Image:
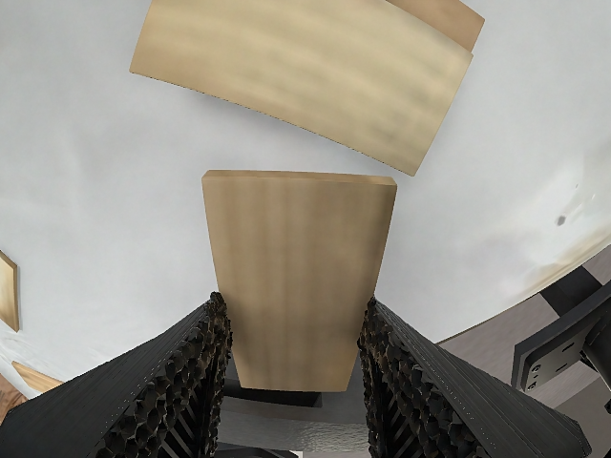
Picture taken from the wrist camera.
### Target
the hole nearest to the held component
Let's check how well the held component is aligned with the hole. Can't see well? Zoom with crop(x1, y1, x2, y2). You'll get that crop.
crop(160, 148, 470, 458)
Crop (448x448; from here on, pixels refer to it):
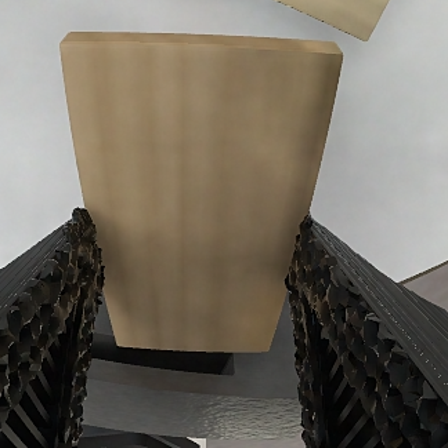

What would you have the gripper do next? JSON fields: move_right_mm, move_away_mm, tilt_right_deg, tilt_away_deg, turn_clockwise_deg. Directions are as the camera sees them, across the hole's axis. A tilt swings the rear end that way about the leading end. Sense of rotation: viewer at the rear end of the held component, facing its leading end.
{"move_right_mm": -9.5, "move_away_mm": -2.8, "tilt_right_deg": 10, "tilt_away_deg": 7, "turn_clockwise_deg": -1}

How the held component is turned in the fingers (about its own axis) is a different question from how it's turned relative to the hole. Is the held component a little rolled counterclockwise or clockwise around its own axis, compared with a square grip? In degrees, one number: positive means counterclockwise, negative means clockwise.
-0.8

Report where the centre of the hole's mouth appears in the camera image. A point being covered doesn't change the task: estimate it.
x=157, y=355

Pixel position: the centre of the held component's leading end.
x=193, y=344

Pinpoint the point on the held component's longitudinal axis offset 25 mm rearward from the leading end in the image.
x=193, y=301

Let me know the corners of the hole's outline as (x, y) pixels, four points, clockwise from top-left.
x=81, y=329, x=233, y=351, x=234, y=375, x=75, y=354

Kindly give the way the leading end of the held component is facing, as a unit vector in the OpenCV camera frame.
[-0.04, 0.85, 0.53]

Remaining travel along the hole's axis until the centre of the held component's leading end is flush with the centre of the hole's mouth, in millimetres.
9 mm

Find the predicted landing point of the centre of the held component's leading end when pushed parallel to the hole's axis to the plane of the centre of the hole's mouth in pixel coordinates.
x=187, y=358

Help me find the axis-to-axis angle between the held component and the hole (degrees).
11.7
